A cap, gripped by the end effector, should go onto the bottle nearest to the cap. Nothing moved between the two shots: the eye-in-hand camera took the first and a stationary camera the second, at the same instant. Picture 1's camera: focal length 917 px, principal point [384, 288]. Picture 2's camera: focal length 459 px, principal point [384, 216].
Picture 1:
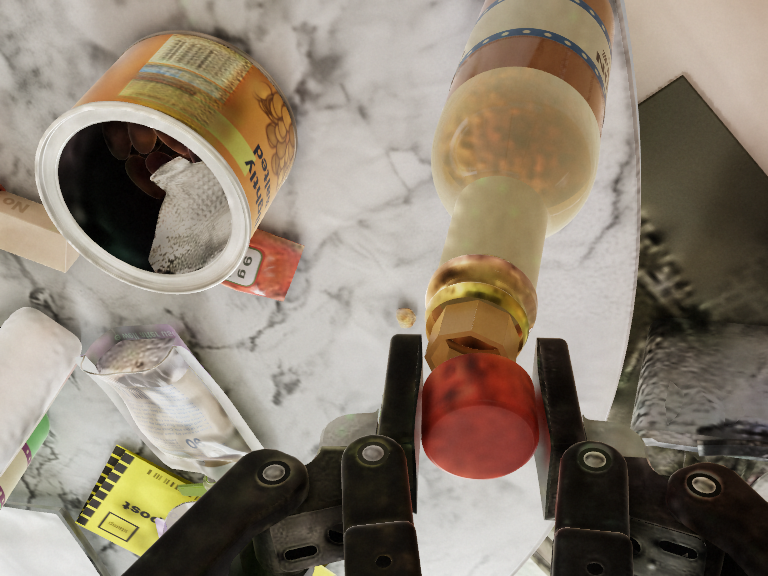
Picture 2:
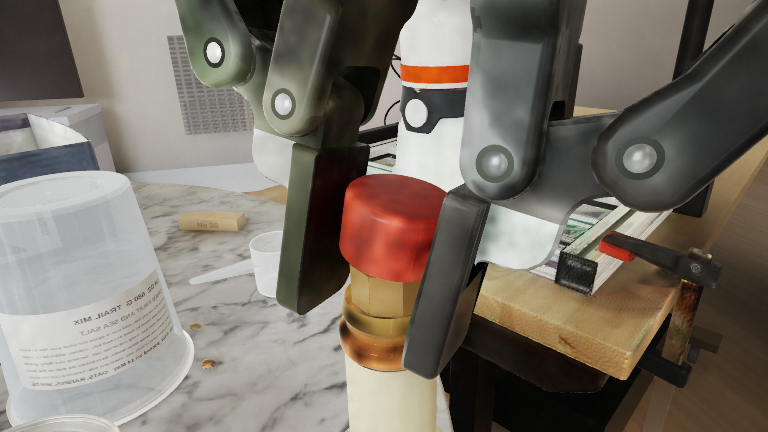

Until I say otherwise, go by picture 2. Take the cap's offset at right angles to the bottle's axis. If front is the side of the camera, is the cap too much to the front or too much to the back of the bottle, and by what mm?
Too much to the front, 5 mm.
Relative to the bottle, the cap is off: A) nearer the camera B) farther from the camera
A
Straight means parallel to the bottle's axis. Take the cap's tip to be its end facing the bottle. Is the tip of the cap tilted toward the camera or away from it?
away
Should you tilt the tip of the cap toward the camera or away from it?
toward
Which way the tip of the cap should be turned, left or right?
It should be turned to the right.
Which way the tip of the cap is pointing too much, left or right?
It points too much to the left.
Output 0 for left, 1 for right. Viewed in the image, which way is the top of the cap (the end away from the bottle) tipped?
1
